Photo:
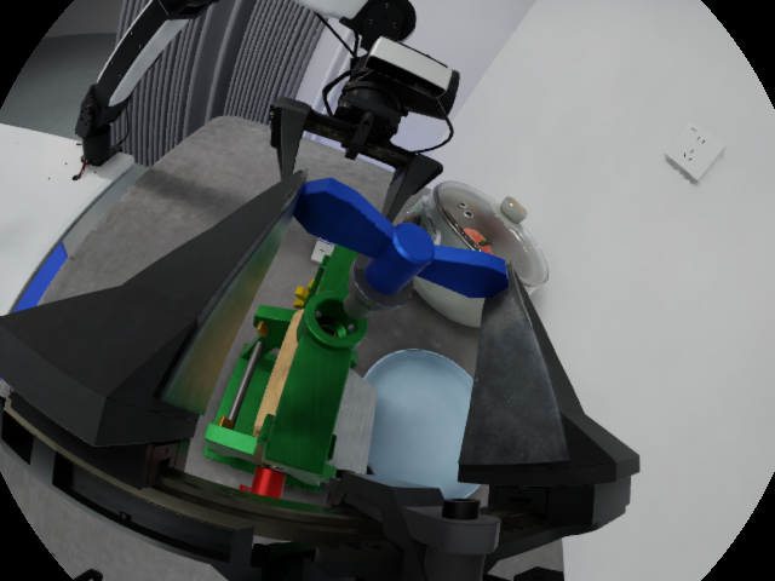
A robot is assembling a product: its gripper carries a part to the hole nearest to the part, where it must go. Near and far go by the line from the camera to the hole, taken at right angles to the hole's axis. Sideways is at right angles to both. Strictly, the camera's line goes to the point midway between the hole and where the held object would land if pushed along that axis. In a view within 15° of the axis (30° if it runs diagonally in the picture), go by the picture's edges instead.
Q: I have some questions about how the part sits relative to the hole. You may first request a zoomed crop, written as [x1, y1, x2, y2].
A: [280, 230, 410, 360]
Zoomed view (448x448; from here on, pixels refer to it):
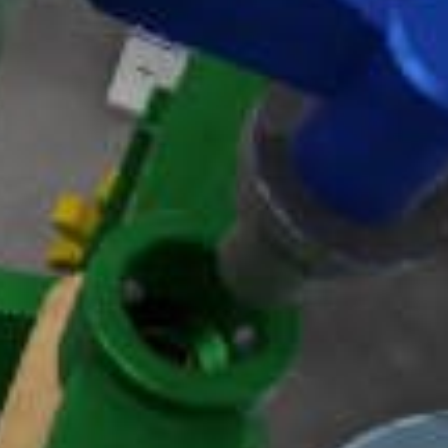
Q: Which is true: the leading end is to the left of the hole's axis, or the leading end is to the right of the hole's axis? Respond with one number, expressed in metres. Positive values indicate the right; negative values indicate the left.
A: +0.0047
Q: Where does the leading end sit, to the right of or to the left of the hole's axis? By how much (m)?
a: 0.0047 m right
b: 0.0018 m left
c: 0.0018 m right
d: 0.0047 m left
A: a
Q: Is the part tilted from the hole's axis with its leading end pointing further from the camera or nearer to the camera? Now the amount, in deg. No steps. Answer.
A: further, 11 deg
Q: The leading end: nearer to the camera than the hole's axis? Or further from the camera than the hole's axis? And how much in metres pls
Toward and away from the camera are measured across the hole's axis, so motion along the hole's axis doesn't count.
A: further, 0.0035 m
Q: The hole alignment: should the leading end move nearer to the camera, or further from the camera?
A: nearer
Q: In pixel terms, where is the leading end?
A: [258, 270]
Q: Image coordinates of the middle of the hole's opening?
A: [197, 301]
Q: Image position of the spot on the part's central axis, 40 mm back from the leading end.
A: [402, 110]
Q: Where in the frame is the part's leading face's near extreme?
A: [236, 305]
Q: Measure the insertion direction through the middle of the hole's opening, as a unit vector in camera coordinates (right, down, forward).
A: [-0.44, 0.59, 0.67]
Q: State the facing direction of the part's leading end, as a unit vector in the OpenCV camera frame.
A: [-0.43, 0.43, 0.79]
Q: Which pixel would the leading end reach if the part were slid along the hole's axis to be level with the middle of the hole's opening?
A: [237, 302]
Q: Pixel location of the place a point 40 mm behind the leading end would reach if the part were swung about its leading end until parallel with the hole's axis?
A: [404, 49]
